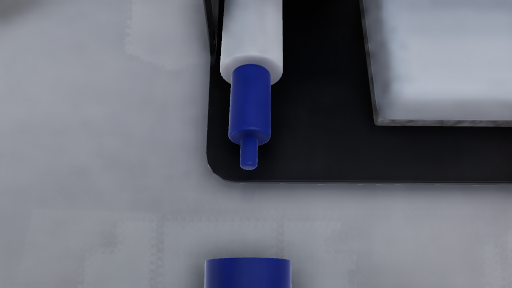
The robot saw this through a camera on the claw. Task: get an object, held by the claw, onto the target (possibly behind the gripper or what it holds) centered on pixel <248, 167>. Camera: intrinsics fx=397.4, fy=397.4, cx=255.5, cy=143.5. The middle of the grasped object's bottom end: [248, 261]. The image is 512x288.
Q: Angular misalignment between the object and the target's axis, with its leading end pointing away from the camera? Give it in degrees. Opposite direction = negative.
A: -2

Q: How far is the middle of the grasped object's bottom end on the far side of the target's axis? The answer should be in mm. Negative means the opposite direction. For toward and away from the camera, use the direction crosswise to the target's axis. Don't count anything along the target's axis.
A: -3.3

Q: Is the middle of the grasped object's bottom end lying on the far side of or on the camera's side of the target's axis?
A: Camera's side
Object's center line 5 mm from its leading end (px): [248, 285]
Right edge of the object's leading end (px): [291, 261]
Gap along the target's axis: 23.0 mm
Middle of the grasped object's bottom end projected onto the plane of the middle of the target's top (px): [249, 163]
